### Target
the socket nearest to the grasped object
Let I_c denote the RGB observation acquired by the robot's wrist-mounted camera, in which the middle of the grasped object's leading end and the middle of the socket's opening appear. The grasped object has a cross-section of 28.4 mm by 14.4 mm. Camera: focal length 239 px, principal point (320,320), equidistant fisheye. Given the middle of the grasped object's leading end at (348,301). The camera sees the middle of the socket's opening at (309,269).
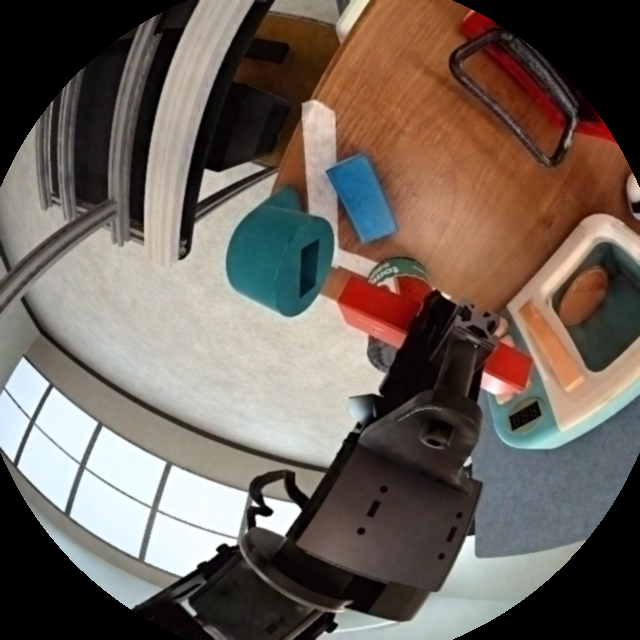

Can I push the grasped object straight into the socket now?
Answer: Not yet. Tilt the grasped object's back end 2° away from the camera, pivoting on its leading end. Roll it 33° clockwise, as seen from its back end. Shift the grasped object 7.9 mm up in the image and 6.4 mm away from the camera. Then guide it straight in.
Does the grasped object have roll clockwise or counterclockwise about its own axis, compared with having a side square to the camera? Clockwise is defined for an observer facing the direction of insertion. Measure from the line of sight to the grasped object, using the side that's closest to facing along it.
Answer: clockwise
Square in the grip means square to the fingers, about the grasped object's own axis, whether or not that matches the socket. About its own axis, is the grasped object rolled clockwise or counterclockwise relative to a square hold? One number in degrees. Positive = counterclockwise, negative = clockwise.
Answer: 24
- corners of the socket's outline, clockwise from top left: (301,248), (319,238), (315,285), (299,299)
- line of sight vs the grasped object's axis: 73°
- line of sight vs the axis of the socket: 63°
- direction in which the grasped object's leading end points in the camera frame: [-0.84, -0.40, 0.37]
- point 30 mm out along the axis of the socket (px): (359,288)
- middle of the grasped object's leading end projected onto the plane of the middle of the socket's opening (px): (298,280)
